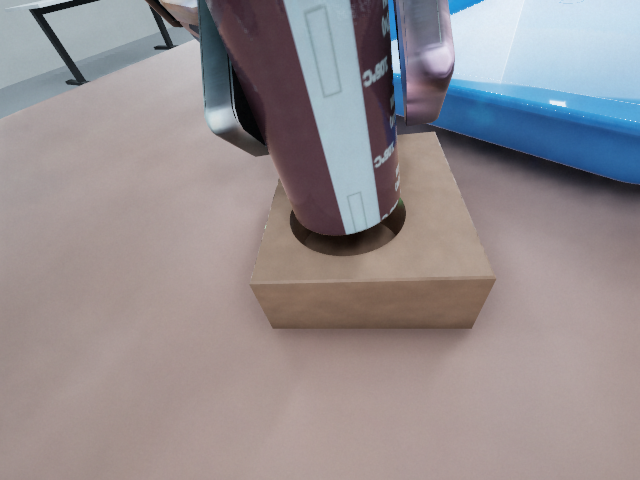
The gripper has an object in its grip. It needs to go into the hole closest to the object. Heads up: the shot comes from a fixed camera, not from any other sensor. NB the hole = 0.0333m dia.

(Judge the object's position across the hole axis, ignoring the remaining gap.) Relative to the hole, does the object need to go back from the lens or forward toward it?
Forward toward the lens, 1.7 mm.

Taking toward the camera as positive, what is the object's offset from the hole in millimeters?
-1.7 mm
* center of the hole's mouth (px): x=346, y=212
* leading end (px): x=345, y=198
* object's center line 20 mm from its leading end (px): x=330, y=133
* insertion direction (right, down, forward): [0.13, 0.68, 0.72]
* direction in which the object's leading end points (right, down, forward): [0.25, 0.67, 0.70]
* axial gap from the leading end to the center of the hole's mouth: 3.6 mm
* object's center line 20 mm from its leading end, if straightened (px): x=339, y=132
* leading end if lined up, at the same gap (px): x=345, y=202
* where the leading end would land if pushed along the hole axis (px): x=346, y=208
